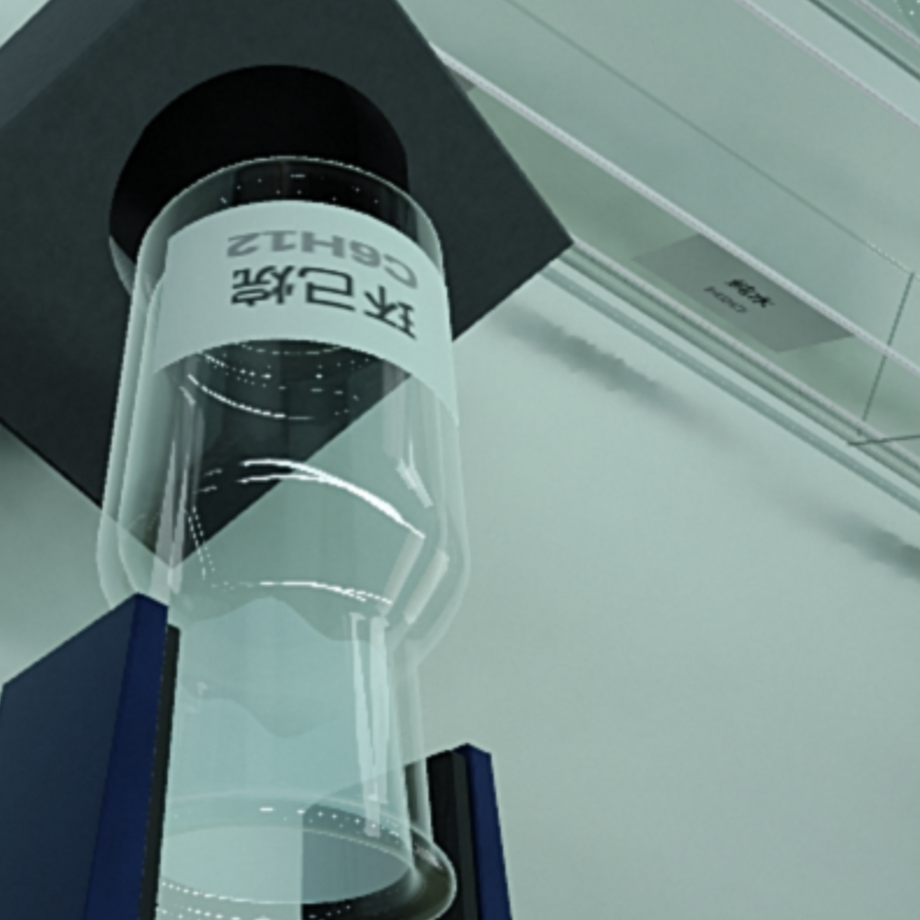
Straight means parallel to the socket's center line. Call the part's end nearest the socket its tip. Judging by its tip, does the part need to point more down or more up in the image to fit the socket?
down
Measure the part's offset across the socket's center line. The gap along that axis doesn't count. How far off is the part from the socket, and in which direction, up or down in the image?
3.1 mm down
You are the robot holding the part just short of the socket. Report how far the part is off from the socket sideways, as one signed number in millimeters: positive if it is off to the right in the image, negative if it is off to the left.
+1.2 mm
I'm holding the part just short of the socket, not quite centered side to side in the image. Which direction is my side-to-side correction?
Leftward.
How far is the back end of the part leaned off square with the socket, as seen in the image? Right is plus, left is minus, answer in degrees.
-14°
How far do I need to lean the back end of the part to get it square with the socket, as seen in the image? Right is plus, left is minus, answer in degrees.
14°
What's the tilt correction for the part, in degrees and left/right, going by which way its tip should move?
14° left
